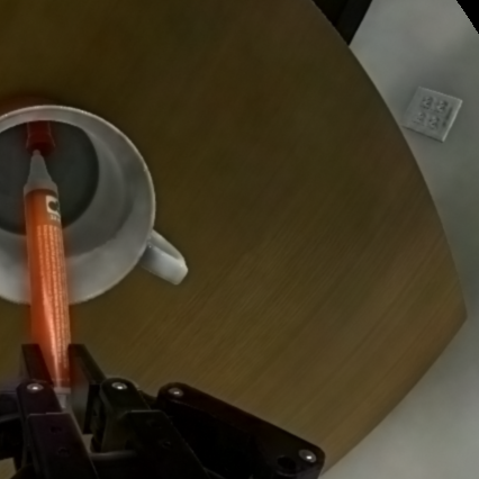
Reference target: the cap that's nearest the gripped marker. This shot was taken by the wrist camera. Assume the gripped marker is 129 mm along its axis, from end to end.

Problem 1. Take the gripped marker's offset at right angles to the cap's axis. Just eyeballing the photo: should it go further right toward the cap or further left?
It should go further right.
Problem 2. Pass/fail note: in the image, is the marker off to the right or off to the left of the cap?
Off to the left
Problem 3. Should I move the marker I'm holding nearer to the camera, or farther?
I should move it farther.
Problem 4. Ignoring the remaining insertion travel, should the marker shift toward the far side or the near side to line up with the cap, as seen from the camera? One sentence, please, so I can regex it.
It should shift toward the far side.
